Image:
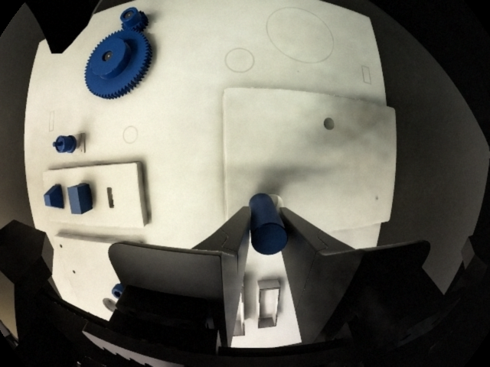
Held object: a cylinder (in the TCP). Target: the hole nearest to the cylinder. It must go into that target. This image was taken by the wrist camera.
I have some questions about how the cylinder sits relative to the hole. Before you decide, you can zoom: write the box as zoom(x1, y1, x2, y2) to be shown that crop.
zoom(210, 170, 310, 270)
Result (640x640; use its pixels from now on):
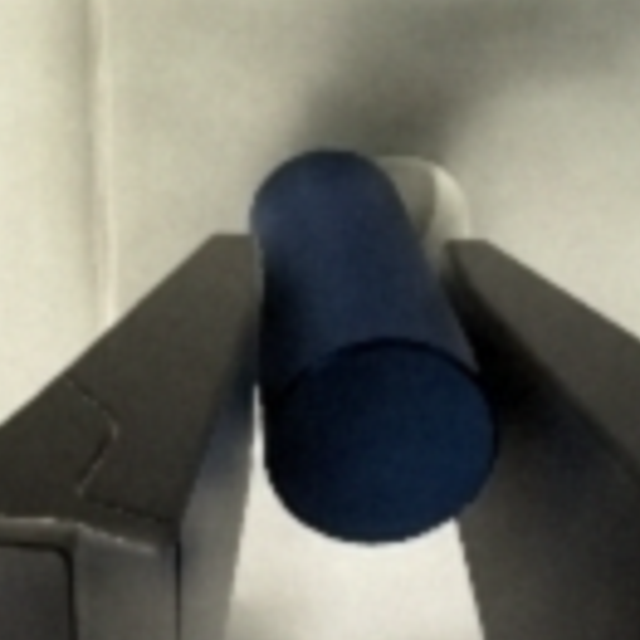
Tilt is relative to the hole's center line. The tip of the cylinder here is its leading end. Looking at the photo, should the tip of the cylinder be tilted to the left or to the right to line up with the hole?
To the left.
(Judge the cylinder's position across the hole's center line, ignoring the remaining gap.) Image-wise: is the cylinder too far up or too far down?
Too far up
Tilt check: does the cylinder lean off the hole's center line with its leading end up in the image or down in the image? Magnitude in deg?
Up, 3°
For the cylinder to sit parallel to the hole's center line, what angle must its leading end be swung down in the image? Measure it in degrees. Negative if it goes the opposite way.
3
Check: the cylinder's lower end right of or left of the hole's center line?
Left
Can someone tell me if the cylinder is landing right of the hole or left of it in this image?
It's landing left of it.
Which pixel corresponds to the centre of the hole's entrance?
(394, 232)
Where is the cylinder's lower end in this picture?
(326, 223)
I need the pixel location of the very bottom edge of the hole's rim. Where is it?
(391, 305)
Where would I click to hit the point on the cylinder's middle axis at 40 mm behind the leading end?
(368, 392)
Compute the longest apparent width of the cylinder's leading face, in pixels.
157 px
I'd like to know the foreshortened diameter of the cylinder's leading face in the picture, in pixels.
147 px
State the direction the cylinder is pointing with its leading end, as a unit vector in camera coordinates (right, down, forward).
[0.00, -0.21, 0.98]
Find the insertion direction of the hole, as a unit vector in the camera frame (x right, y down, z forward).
[-0.09, -0.16, 0.98]
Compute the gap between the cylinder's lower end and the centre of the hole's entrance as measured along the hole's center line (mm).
3.2 mm
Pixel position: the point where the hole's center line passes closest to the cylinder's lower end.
(400, 240)
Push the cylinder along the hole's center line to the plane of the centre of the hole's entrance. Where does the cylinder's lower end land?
(321, 215)
